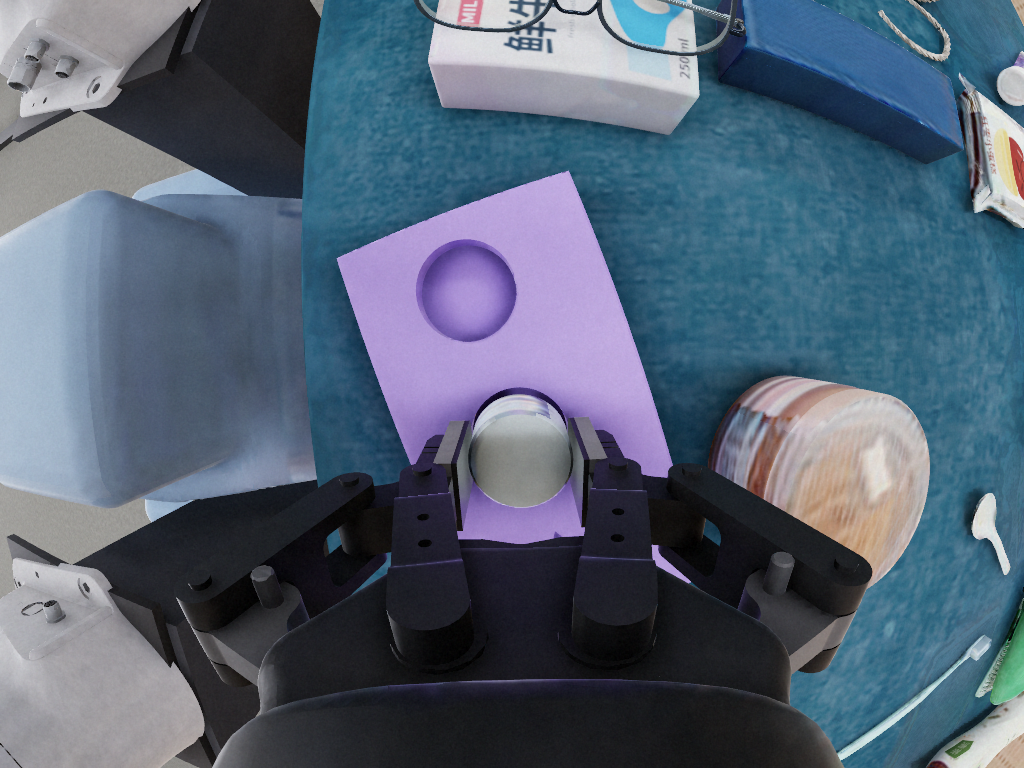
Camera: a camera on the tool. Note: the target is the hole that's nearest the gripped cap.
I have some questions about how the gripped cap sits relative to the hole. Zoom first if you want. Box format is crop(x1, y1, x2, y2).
crop(460, 360, 620, 520)
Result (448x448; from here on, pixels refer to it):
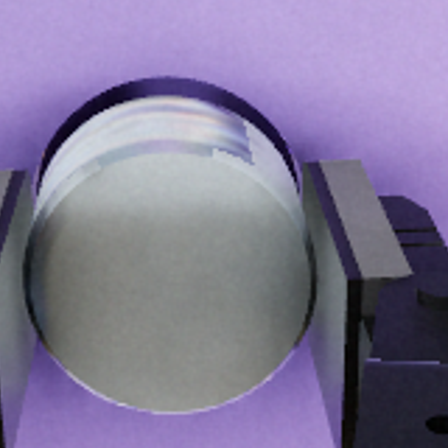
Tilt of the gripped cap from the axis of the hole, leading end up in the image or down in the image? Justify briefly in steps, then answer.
Leading end at (168, 226)
10 mm back along its center line: (170, 259)
If it were straight, that would be at (169, 244)
The difference has a component of 15.3 px down in the image
At about 8.2 px/mm, that's 15.3 / 8.2 = 1.9 mm
Its rear end leans asin(1.9 / 10) = 11° that way, so its leading end points up in the image
Answer: up
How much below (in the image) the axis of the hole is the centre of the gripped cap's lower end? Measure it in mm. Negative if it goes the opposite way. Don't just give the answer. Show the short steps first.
Leading end at (168, 226), hole at (169, 220)
Gap along the axis ≈ 3.8 mm
Pushed straight in, it lands at (168, 220)
Its miss has a component of 0.3 px down in the image
Scale that way ≈ 7.59 px/mm
Offset = 0.3 / 7.59 = 0.0 mm
Answer: 0.0
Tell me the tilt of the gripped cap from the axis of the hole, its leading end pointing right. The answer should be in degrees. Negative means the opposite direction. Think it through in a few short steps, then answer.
Leading end at (168, 226)
10 mm back along its center line: (170, 259)
If it were straight, that would be at (169, 244)
The difference has a component of 0.6 px right
At about 8.45 px/mm, that's 0.6 / 8.45 = 0.1 mm
Its rear end leans asin(0.1 / 10) = 1° that way, so its leading end points left
Answer: -1
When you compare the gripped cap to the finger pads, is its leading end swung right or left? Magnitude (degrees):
0 degrees
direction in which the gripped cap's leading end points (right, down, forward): [0.00, -0.27, 0.96]
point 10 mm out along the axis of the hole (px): (170, 237)
